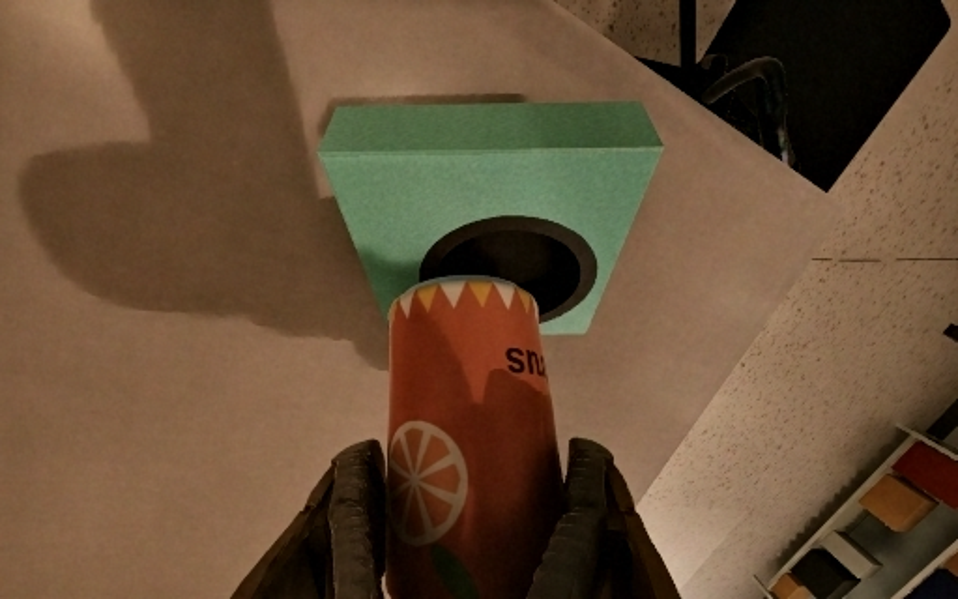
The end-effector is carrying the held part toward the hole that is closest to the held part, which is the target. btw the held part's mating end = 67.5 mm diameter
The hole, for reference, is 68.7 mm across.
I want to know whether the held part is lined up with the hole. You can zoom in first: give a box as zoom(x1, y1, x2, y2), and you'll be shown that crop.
zoom(150, 49, 700, 599)
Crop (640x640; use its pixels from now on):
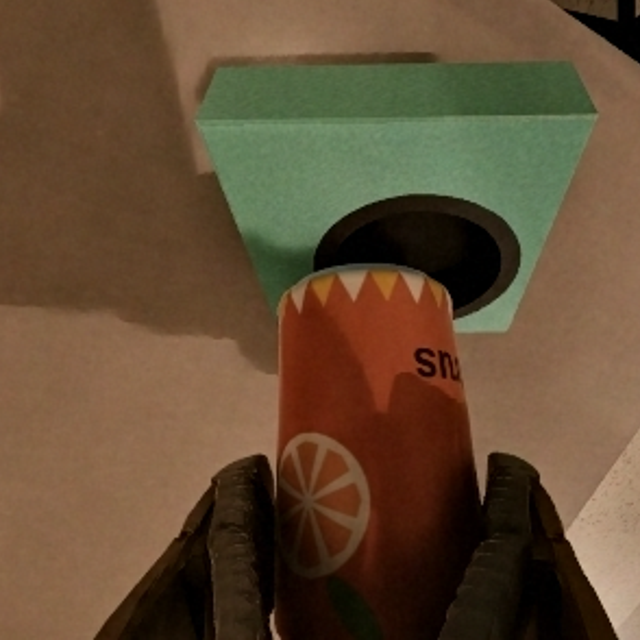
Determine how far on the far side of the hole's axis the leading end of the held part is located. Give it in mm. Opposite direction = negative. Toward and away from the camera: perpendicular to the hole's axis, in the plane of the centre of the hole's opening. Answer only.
0.1
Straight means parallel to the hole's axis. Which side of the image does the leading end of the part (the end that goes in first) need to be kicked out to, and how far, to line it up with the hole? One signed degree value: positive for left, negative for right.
-4°
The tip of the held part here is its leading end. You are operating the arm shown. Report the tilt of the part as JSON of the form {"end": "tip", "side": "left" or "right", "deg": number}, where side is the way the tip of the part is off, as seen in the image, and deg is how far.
{"end": "tip", "side": "left", "deg": 4}
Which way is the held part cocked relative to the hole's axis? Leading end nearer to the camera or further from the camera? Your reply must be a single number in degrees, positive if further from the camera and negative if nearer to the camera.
-14
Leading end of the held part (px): (364, 291)
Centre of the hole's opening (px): (416, 272)
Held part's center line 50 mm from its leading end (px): (372, 420)
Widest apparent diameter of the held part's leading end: 142 px
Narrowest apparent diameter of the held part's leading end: 54 px
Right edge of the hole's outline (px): (500, 270)
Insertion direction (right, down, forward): [0.00, -0.81, 0.59]
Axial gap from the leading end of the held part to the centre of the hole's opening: 9.3 mm
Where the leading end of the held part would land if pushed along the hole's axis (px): (364, 273)
